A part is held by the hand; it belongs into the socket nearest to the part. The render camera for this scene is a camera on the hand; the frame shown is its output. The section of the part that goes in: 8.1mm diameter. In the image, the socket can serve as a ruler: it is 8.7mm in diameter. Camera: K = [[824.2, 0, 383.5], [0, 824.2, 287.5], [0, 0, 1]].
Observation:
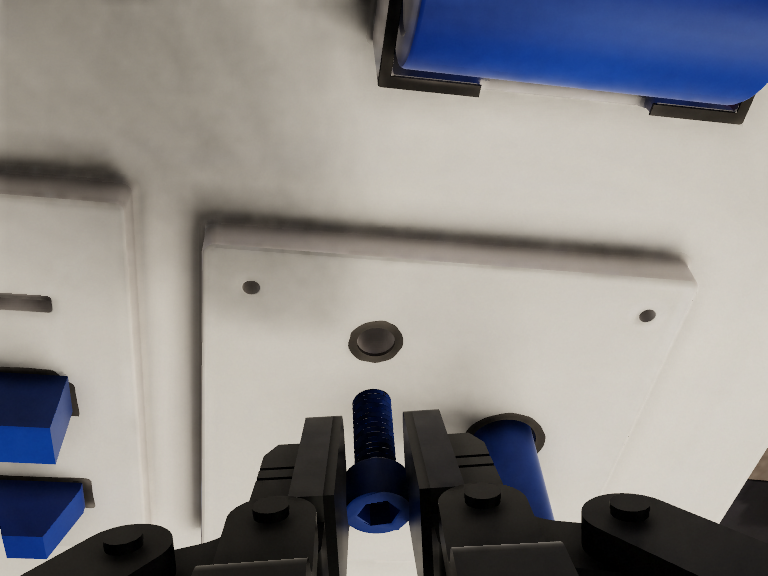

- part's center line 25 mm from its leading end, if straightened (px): [377, 498]
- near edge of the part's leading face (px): [370, 387]
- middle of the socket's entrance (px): [375, 342]
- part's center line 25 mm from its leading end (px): [377, 498]
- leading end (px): [371, 401]
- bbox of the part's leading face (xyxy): [352, 387, 391, 414]
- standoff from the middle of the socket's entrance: 20 mm
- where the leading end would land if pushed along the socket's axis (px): [367, 337]

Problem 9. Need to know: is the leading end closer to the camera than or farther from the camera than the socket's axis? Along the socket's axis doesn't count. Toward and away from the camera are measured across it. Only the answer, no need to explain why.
closer

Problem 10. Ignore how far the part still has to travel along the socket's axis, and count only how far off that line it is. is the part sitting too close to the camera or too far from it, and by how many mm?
too close to the camera, 2 mm

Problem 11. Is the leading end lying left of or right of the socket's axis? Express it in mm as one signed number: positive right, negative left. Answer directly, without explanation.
-2

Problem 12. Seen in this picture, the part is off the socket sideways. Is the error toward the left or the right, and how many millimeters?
Toward the left, 2 mm
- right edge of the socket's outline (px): [395, 340]
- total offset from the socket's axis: 2 mm
